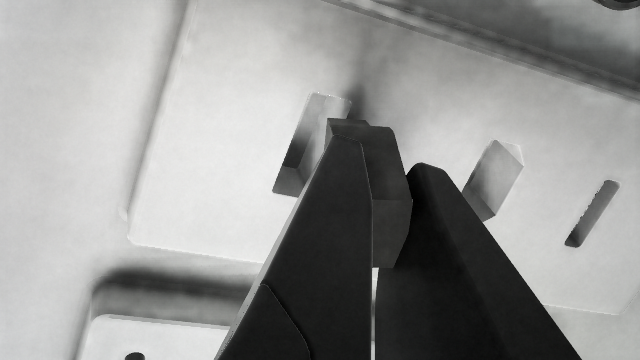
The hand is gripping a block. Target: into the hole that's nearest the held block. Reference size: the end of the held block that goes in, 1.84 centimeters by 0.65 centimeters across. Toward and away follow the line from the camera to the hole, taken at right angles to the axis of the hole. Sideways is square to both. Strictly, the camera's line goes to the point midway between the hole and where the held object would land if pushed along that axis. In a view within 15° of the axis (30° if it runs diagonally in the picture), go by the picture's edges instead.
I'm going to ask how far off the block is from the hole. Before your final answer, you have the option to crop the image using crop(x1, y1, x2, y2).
crop(160, 0, 490, 330)
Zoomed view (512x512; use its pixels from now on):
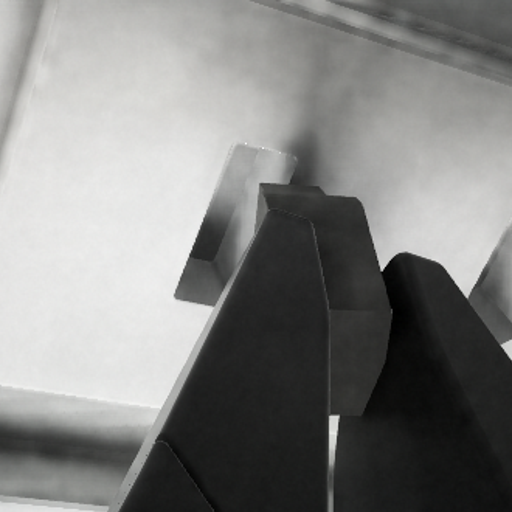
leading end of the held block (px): x=280, y=267
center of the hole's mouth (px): x=234, y=230
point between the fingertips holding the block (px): x=317, y=271
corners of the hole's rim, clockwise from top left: x=234, y=141, x=300, y=158, x=234, y=310, x=172, y=298
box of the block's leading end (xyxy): [242, 182, 319, 346]
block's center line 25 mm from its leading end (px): x=331, y=359
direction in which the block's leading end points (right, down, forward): [-0.14, -0.33, 0.93]
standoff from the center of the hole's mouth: 3.0 mm
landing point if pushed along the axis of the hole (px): x=273, y=253
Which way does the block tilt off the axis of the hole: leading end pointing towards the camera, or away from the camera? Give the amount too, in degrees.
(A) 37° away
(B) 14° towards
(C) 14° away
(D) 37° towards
C
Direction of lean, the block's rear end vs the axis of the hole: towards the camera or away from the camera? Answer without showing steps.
towards
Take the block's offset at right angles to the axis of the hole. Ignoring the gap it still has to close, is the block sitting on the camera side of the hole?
No
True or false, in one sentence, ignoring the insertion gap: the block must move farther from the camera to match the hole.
False, it must not move farther from the camera.
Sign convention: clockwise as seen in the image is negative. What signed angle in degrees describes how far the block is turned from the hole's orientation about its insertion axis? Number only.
13
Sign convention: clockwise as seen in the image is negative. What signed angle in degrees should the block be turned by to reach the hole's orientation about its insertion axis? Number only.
-13
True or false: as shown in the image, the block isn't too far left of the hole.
True
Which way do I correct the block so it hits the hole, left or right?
left
